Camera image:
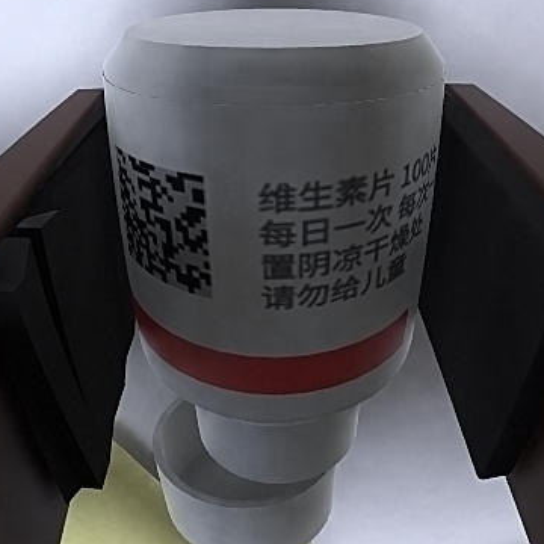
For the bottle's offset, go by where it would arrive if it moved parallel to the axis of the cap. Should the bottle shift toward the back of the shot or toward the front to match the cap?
Toward the back
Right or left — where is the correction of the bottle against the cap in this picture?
Left
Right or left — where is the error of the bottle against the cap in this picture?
Right
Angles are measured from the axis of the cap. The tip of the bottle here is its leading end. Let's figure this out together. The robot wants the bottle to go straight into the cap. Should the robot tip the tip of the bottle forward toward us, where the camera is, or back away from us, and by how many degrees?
Forward toward us, 4.1 degrees.
